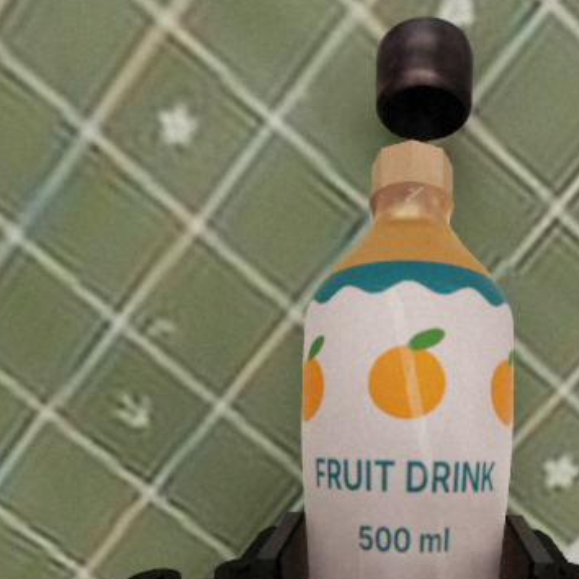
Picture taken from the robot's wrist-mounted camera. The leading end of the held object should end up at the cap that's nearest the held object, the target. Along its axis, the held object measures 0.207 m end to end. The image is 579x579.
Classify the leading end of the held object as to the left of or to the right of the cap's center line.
left
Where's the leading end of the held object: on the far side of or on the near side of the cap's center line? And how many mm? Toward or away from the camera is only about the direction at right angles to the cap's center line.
near side, 4.8 mm
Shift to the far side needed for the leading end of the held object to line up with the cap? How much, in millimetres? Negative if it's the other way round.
4.8
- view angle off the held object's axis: 59°
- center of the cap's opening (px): (423, 115)
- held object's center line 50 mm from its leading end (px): (408, 332)
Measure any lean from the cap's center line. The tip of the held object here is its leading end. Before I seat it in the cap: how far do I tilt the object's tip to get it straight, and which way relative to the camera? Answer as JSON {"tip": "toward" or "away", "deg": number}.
{"tip": "toward", "deg": 5}
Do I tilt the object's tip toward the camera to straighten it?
Yes.
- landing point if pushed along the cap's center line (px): (413, 105)
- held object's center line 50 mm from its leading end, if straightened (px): (408, 335)
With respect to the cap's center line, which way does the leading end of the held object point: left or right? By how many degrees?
0°
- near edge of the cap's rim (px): (425, 86)
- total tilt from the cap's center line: 5°
